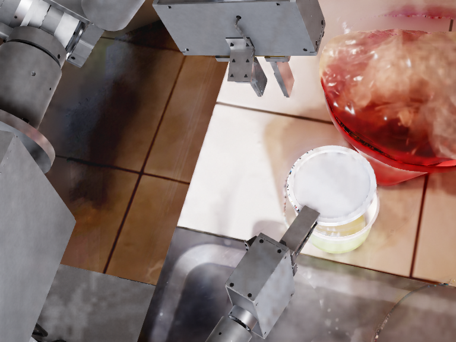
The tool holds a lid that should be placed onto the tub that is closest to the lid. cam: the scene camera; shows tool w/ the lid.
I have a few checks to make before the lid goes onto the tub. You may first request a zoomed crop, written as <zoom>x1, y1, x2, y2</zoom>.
<zoom>240, 110, 430, 300</zoom>
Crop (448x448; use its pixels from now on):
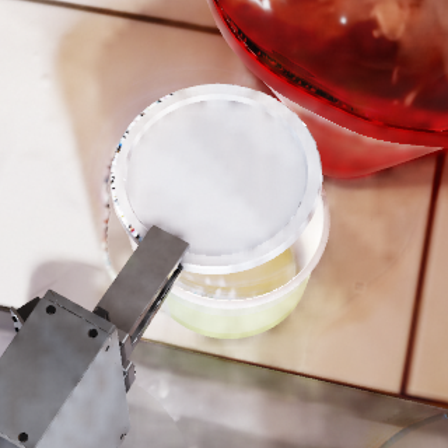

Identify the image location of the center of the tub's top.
(226, 214)

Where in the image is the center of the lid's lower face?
(215, 179)

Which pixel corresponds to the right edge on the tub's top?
(330, 214)

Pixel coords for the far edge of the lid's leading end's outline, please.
(215, 88)

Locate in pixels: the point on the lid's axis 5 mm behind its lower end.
(215, 175)

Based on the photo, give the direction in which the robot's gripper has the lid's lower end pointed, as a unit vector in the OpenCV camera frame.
[0.13, 0.49, 0.86]

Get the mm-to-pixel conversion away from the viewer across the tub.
1.5

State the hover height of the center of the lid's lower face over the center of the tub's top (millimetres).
17.2 mm

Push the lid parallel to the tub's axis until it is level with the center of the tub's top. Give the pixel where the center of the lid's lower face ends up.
(215, 192)

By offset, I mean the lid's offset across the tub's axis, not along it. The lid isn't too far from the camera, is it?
Yes, it is.

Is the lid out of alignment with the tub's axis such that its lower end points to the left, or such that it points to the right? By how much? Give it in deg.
0°

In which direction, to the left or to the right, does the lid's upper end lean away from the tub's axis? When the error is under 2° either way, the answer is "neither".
neither
